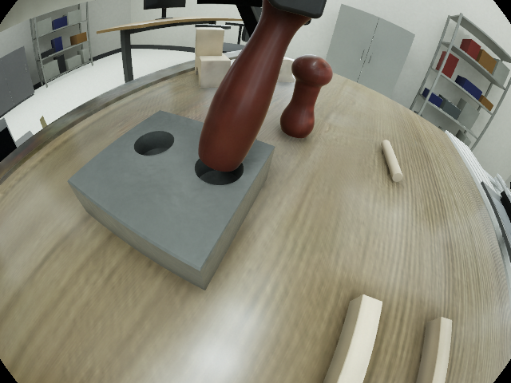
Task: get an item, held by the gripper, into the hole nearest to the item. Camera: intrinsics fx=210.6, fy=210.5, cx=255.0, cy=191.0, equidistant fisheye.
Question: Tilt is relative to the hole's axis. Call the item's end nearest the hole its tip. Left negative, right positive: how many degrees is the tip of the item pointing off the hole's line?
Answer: -16°
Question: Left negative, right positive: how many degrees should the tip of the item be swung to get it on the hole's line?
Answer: 16°
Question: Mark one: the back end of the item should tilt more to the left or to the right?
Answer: left
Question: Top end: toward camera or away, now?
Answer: away
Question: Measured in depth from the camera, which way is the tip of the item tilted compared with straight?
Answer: Toward the camera
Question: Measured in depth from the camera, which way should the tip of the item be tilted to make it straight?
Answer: Away from the camera
